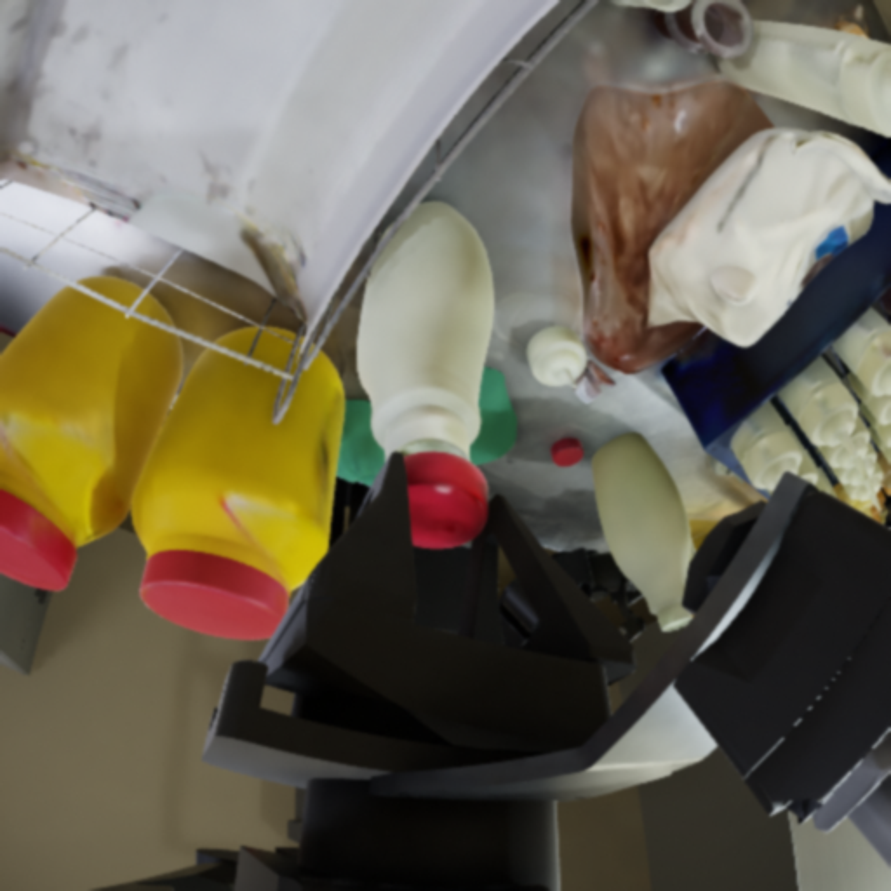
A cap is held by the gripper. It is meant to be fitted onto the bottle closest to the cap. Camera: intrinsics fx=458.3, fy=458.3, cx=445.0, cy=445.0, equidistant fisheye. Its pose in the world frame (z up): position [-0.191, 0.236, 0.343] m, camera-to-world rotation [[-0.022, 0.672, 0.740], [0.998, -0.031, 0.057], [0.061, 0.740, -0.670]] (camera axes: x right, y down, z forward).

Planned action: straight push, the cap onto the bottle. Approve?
No. Swing the cap's back end 6 deg to the right and 6 deg away from the viewer, pivoting on its leading end. Shift the cap 2.2 mm to the left and 4.2 mm away from the viewer. Then push it straight on.
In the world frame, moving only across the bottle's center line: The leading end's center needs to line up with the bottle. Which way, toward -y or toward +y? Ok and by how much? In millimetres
2.1 mm -y
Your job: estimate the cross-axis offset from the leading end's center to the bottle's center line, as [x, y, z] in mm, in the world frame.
[4.3, -2.1, 0.0]
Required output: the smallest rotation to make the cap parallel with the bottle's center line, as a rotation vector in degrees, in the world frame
[-6, 5, 0]
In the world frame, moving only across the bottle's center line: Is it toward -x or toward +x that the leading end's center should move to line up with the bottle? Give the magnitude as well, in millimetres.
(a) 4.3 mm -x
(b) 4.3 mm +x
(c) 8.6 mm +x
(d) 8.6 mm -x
b
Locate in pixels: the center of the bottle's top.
(427, 468)
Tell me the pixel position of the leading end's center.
(434, 489)
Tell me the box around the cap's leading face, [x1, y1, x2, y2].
[382, 450, 487, 522]
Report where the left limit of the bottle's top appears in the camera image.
(385, 470)
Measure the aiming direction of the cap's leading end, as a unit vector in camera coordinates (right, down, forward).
[0.04, -0.67, 0.74]
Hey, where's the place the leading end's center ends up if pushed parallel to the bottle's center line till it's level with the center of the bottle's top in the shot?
(433, 460)
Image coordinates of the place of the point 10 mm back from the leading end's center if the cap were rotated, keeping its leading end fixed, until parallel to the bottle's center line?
(436, 512)
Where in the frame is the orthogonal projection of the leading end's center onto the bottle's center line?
(429, 496)
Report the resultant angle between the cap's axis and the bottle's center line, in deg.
8
